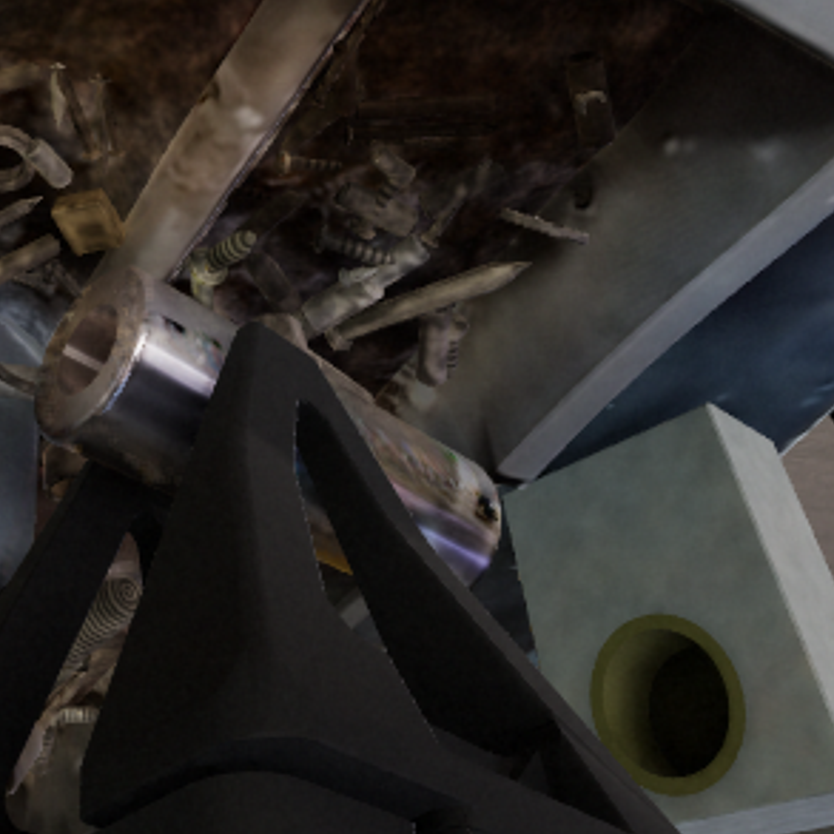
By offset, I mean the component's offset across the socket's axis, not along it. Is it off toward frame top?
Yes

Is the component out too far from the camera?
No

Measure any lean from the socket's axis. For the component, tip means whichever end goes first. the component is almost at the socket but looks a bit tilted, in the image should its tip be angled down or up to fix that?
its tip should be angled up.

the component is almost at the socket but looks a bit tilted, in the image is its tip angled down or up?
its tip is angled down.

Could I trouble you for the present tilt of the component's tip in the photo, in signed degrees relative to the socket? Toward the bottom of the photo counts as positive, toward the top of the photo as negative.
+3°
